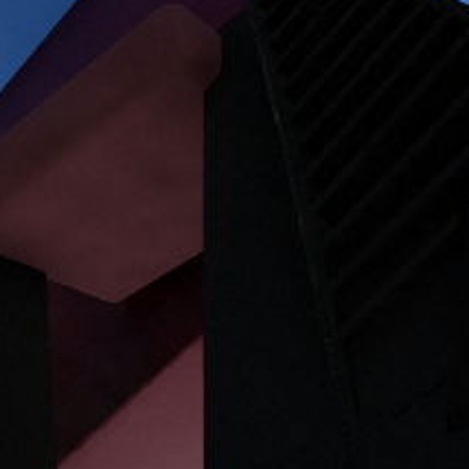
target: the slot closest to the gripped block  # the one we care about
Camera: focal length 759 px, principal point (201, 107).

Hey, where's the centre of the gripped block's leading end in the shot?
(217, 217)
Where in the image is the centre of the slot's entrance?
(220, 201)
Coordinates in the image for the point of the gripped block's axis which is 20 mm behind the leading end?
(133, 172)
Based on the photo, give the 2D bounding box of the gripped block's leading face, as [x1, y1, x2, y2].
[112, 115, 348, 309]
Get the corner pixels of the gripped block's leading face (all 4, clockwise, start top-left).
(112, 255), (330, 115), (348, 170), (116, 309)
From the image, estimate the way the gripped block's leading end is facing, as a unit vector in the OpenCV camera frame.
[0.66, 0.44, 0.61]
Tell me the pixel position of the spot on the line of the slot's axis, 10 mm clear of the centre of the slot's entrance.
(182, 184)
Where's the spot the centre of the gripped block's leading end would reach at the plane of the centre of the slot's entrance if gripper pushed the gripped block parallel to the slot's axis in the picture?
(241, 228)
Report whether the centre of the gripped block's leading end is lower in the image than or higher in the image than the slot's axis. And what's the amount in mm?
3 mm lower
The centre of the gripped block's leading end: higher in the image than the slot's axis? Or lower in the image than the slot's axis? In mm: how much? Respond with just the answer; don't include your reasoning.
3 mm lower
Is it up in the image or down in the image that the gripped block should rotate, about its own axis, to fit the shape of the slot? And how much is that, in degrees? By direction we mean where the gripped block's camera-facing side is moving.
12.2 degrees up
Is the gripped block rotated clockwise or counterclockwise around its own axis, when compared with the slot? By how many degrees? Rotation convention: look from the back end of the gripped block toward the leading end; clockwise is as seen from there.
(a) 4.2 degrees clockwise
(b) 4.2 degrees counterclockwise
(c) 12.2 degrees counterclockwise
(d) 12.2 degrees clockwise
d
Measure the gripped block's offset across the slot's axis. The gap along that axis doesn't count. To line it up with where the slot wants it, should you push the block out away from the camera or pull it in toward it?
Push out
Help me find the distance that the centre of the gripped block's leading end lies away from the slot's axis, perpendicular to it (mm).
8
